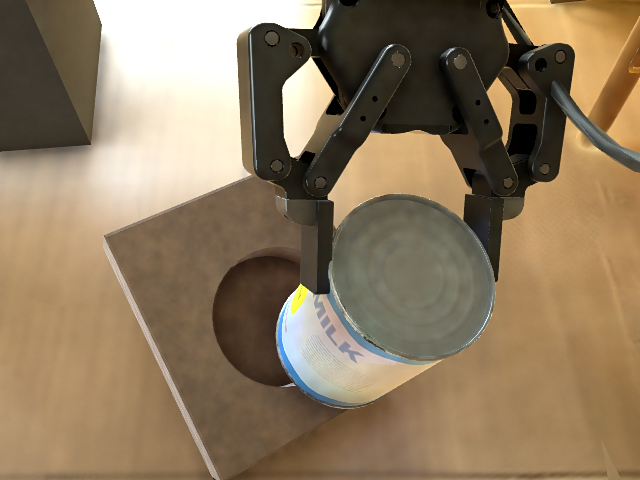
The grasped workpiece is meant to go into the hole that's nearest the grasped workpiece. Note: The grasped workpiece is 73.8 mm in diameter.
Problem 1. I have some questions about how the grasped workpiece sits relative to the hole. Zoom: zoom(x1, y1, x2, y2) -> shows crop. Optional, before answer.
zoom(190, 100, 570, 480)
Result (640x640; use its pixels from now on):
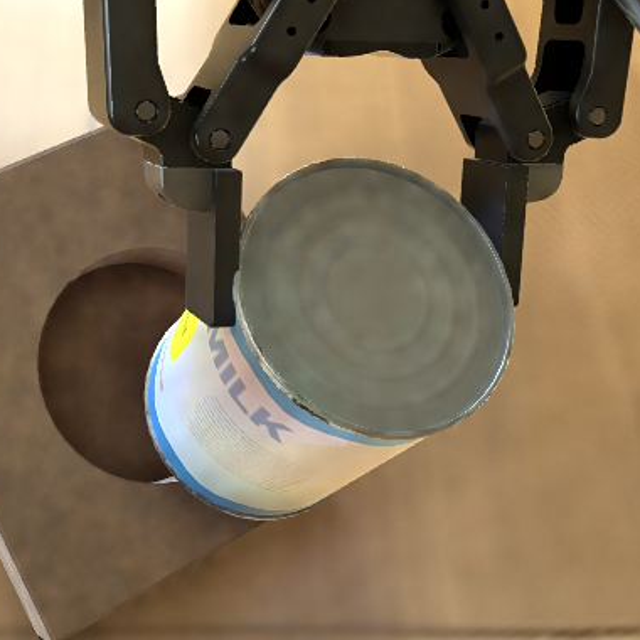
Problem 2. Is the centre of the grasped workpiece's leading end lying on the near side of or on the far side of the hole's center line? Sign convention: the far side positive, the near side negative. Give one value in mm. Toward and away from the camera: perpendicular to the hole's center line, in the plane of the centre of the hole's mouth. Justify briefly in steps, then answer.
Leading end at [256, 404], hole at [155, 362]
Gap along the axis ≈ 7.9 mm
Pushed straight in, it lands at [248, 406]
Its miss has a component of 75.9 px to the far side
Scale that way ≈ 2.93 px/mm
Offset = 75.9 / 2.93 = 25.9 mm
So: 25.9
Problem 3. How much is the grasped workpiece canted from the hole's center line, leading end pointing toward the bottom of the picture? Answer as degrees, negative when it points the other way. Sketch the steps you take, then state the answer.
Leading end at [256, 404]
50 mm back along its center line: [308, 355]
If it were straight, that would be at [315, 391]
The difference has a component of 35.9 px toward the top of the picture
At about 3.57 px/mm, that's 35.9 / 3.57 = 10.1 mm
Its back end leans asin(10.1 / 50) = 12° that way, so its leading end points toward the bottom of the picture
So: 12
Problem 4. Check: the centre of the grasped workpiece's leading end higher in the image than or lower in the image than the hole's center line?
lower
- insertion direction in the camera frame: [-0.30, 0.21, 0.93]
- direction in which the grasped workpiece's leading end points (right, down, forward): [-0.27, 0.41, 0.87]
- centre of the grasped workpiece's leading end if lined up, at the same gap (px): [161, 359]
